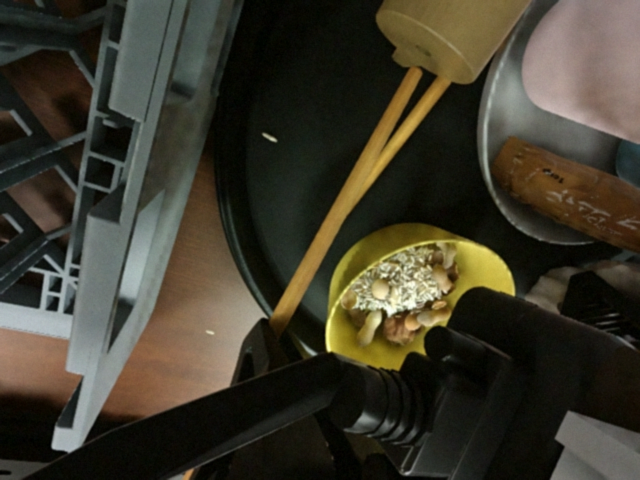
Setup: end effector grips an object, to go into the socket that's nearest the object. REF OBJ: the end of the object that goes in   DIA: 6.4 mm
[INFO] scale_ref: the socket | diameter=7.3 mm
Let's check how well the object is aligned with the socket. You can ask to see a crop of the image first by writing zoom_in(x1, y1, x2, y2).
zoom_in(360, 40, 460, 140)
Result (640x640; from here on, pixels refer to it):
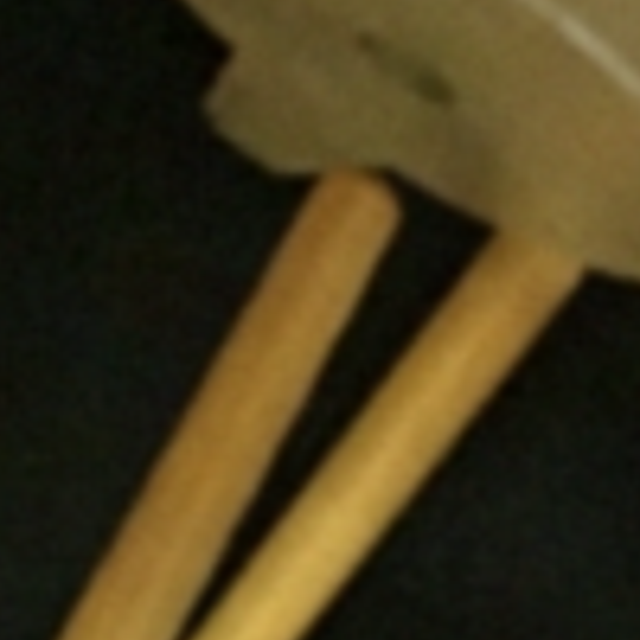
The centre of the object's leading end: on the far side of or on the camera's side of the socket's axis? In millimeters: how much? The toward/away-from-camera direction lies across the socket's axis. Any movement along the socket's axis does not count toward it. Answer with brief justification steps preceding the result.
Leading end at (365, 187), socket at (407, 69)
Gap along the axis ≈ 6.7 mm
Pushed straight in, it lands at (433, 82)
Its miss has a component of 4.0 px towards the camera
Scale that way ≈ 4.67 px/mm
Offset = 4.0 / 4.67 = 0.9 mm
So: Camera's side, 0.9 mm
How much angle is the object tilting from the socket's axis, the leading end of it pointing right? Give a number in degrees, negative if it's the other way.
-4
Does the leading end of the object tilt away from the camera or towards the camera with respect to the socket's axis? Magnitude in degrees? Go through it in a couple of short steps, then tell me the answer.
If it were straight, the object would be seen about 78° from end-on
It's seen about 65° from end-on
Its tail end leans 78 - 65 = 13° towards the camera, so its leading end points away from the camera
So: Away, 13°
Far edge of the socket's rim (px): (398, 83)
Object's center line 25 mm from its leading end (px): (166, 549)
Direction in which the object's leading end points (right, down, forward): [0.48, -0.87, -0.10]
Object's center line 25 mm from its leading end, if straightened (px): (131, 547)
